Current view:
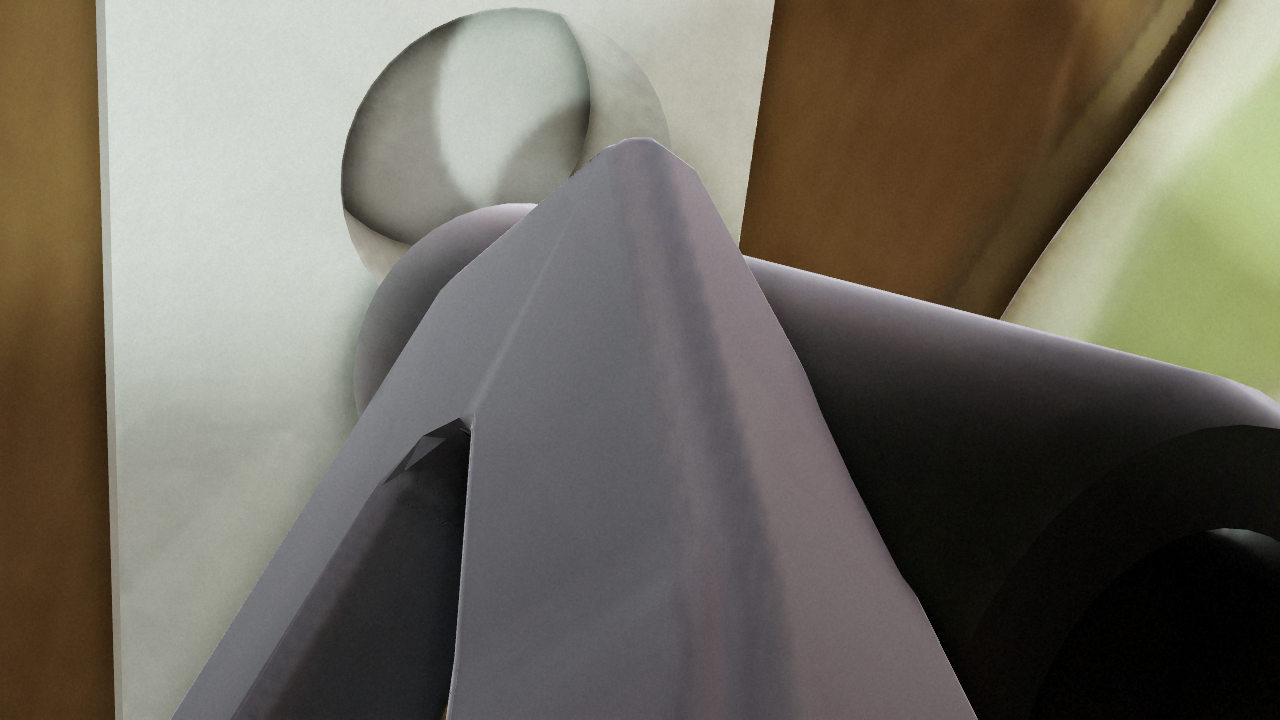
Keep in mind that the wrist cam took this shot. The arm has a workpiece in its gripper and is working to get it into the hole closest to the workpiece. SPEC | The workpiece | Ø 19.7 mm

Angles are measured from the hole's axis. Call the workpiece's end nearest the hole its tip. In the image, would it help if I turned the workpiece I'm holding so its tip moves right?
Yes
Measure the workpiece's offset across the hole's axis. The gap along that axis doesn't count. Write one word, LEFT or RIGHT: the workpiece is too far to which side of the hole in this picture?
LEFT
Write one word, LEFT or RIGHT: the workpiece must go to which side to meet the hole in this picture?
RIGHT
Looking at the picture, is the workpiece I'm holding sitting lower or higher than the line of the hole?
lower
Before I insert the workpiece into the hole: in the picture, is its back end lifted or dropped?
Lifted
